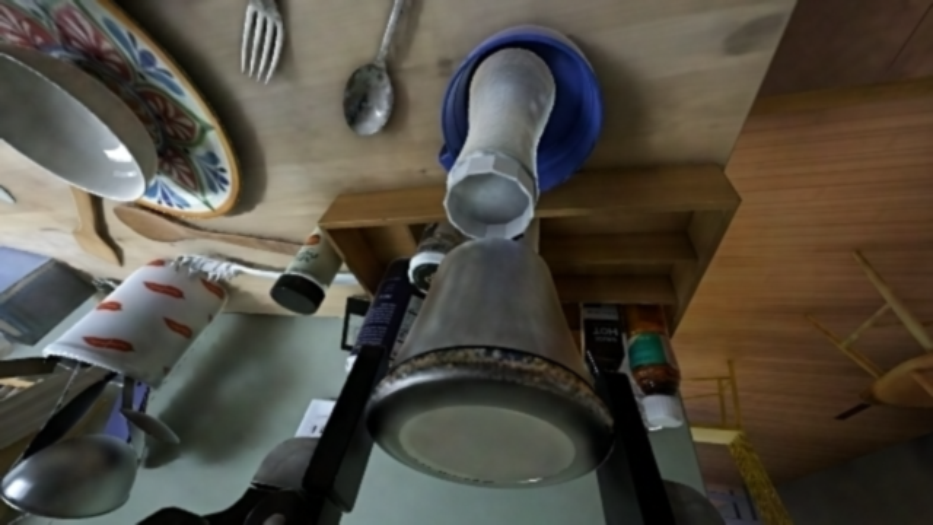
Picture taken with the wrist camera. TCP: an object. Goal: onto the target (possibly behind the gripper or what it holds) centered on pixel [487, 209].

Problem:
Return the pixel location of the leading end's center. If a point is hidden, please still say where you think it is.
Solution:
(492, 285)
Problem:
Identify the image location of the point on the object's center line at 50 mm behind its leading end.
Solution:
(487, 400)
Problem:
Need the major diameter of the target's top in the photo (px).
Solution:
90 px
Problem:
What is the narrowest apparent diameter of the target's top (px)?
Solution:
71 px
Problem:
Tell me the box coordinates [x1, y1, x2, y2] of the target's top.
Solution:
[443, 169, 534, 242]
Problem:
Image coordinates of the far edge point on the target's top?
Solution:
(483, 241)
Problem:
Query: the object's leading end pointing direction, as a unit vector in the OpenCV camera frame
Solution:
[0.10, -0.61, 0.79]
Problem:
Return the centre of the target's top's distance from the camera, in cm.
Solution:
15.4 cm
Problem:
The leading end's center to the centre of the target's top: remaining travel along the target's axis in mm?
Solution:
39.7 mm
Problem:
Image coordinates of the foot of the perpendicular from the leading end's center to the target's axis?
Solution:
(475, 271)
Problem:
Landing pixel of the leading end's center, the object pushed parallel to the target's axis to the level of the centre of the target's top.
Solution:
(502, 223)
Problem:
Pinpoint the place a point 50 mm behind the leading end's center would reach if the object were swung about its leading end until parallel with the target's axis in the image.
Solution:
(473, 411)
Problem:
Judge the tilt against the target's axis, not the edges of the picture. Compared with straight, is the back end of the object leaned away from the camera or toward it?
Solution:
Toward the camera
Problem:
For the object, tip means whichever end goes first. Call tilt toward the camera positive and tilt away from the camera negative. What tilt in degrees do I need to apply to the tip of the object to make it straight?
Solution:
+10.9°
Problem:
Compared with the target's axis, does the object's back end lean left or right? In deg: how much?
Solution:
Right, 3.5°
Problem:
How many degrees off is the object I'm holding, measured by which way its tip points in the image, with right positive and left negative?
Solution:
-3.5°
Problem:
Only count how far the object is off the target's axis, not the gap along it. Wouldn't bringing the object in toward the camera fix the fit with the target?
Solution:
Yes
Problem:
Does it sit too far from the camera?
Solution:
Yes.
